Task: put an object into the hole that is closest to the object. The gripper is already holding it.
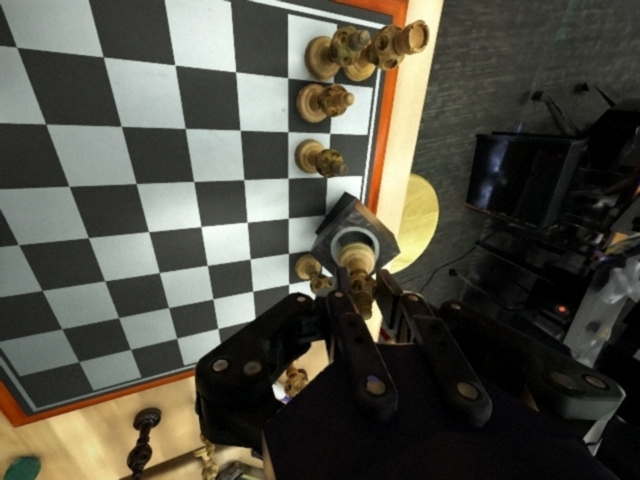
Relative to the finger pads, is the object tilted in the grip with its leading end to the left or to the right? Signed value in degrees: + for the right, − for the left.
1
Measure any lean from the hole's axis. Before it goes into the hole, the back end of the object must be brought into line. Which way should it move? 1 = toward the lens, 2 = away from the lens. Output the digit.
1
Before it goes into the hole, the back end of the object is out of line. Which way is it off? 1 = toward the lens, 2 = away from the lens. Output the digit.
2
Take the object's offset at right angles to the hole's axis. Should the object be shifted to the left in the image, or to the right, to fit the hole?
It should be shifted to the left.
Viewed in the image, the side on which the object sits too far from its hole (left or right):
Right
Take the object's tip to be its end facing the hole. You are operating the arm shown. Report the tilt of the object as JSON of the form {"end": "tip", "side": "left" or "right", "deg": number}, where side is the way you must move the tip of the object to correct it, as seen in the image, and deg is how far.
{"end": "tip", "side": "right", "deg": 7}
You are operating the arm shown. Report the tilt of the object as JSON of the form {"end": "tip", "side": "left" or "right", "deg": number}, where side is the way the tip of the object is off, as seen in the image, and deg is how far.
{"end": "tip", "side": "left", "deg": 7}
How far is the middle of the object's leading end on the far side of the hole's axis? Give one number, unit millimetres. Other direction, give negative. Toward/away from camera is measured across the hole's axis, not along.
4.1
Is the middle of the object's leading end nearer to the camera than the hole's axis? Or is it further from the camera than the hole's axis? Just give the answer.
Further
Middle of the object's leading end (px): [355, 257]
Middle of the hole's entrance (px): [354, 249]
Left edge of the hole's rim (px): [334, 248]
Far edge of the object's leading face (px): [354, 272]
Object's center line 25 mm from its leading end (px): [359, 273]
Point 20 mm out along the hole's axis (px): [354, 259]
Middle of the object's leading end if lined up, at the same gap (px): [354, 252]
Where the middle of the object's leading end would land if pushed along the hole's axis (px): [356, 254]
